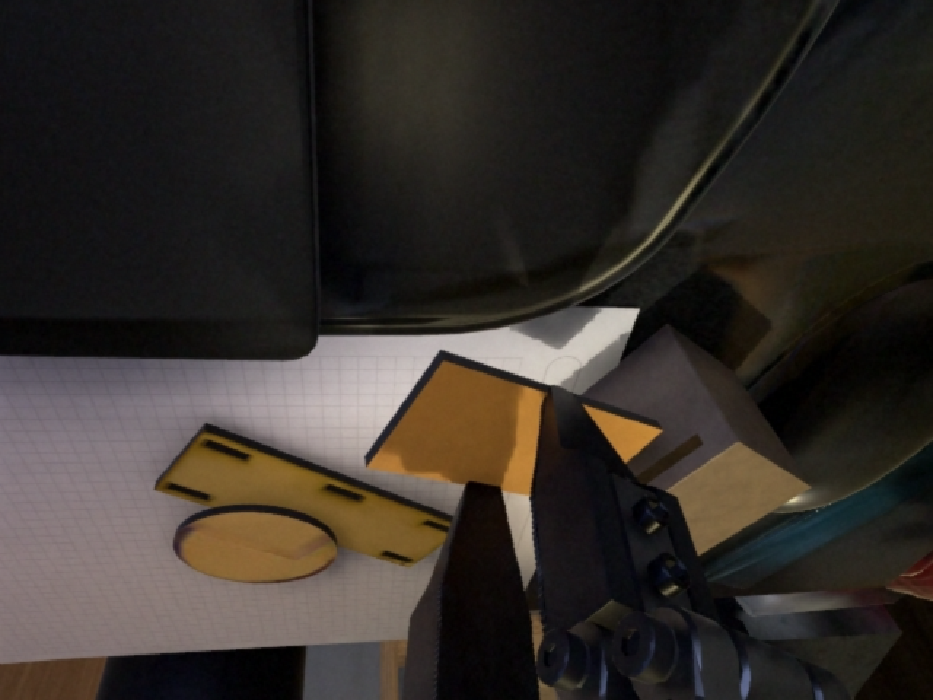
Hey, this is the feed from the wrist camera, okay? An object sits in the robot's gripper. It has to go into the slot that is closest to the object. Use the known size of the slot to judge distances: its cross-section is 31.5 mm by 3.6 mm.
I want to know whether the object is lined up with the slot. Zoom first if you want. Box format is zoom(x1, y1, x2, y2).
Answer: zoom(310, 220, 790, 700)
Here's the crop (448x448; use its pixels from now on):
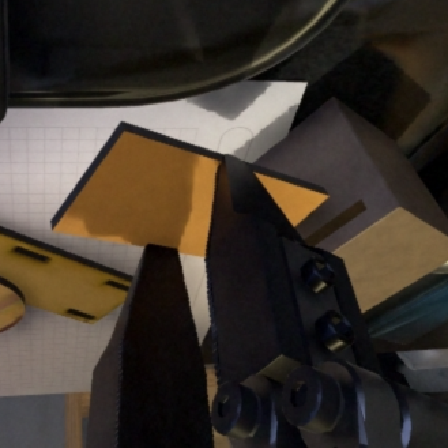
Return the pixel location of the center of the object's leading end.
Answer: (287, 228)
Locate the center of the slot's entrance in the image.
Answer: (318, 236)
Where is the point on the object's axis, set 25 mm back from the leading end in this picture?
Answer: (216, 210)
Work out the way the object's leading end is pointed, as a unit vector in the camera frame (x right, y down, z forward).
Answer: [0.82, 0.27, 0.51]
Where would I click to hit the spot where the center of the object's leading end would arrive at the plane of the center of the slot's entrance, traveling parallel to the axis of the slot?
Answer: (315, 242)
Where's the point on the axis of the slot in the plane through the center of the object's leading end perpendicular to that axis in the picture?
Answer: (290, 222)
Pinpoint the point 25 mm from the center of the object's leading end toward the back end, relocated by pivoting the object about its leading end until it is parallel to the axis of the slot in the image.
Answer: (223, 195)
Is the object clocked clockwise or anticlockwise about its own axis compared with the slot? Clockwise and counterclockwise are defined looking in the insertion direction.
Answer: Anticlockwise
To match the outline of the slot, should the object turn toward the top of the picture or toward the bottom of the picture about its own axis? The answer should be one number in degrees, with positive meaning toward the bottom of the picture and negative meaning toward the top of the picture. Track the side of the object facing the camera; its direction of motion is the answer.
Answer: +2
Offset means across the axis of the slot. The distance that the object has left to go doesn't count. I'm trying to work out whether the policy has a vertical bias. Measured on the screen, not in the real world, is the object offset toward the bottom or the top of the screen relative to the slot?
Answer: Bottom
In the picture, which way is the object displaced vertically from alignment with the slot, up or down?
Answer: Down
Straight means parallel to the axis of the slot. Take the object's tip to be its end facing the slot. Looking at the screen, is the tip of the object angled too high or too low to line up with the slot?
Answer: Too high
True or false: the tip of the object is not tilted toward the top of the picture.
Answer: False
